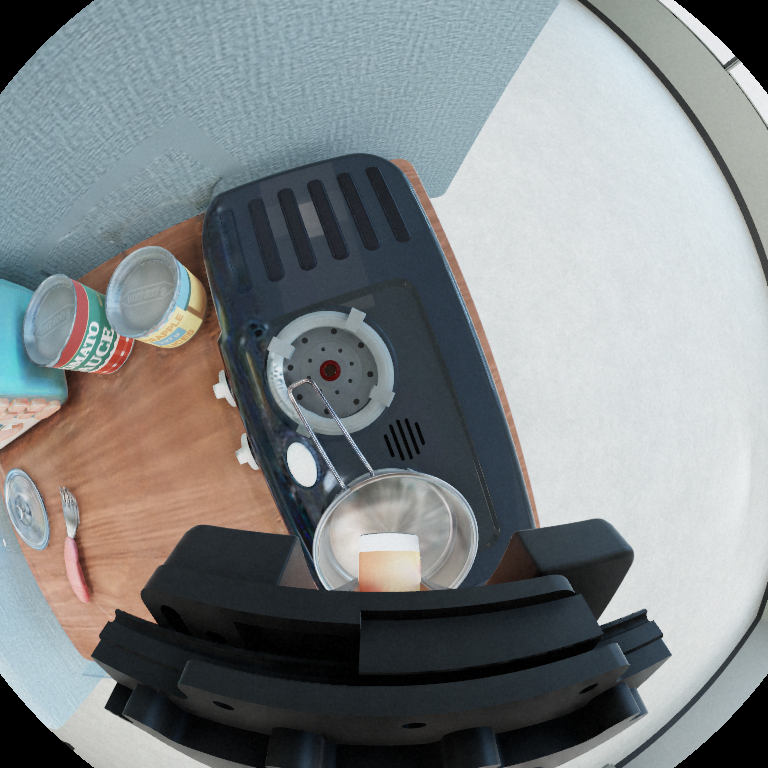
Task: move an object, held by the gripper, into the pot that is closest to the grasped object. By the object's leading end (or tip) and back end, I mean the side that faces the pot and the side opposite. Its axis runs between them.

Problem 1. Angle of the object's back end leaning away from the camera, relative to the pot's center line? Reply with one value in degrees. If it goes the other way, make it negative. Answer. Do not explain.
9

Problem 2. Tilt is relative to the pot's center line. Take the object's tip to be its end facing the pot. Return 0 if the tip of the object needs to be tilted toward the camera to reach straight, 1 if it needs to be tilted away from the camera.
1

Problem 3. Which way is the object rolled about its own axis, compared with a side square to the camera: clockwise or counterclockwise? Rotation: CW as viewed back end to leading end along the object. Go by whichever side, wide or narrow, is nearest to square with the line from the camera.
clockwise

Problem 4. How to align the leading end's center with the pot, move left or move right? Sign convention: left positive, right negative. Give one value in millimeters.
-10.2

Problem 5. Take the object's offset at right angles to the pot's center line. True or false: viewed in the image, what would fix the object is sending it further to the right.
True

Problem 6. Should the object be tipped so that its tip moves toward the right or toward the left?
Its tip should move toward the left.

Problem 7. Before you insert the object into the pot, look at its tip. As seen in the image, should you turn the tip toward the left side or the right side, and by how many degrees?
The left side, 10 degrees
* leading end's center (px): (387, 575)
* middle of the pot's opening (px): (399, 553)
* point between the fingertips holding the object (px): (386, 584)
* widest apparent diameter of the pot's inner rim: 157 px
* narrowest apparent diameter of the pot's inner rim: 134 px
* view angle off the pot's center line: 29 degrees
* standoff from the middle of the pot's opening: 24.3 mm
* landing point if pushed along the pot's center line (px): (381, 555)
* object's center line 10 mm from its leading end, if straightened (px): (390, 585)
